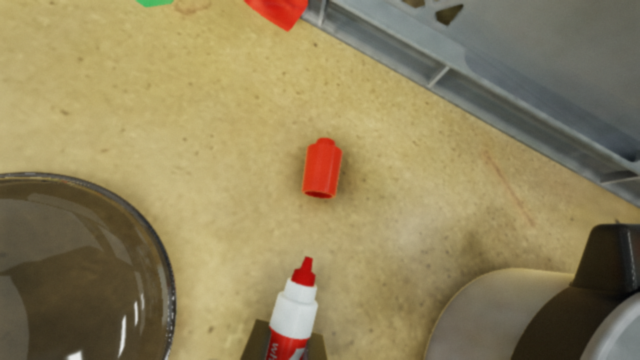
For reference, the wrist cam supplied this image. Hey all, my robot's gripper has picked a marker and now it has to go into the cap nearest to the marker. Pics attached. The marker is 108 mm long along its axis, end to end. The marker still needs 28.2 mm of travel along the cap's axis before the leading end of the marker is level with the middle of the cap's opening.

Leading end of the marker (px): (309,257)
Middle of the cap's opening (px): (318,194)
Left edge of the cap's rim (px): (304,192)
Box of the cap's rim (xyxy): [304, 191, 332, 198]
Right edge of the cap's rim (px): (332,196)
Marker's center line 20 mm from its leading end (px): (295,309)
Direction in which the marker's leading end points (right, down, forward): [0.26, -0.93, 0.25]
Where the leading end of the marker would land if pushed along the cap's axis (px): (318,191)
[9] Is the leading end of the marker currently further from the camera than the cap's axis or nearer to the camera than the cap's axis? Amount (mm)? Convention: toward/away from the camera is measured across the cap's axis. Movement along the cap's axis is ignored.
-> Unclear from this view: probably between 9.0 mm nearer and 2.0 mm further. I'd look again from closer, or from another side.
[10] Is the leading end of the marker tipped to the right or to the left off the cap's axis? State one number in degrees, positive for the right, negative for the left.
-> 7.0
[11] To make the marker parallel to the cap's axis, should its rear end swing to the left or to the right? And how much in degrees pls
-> 7.0° right
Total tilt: 7.0°
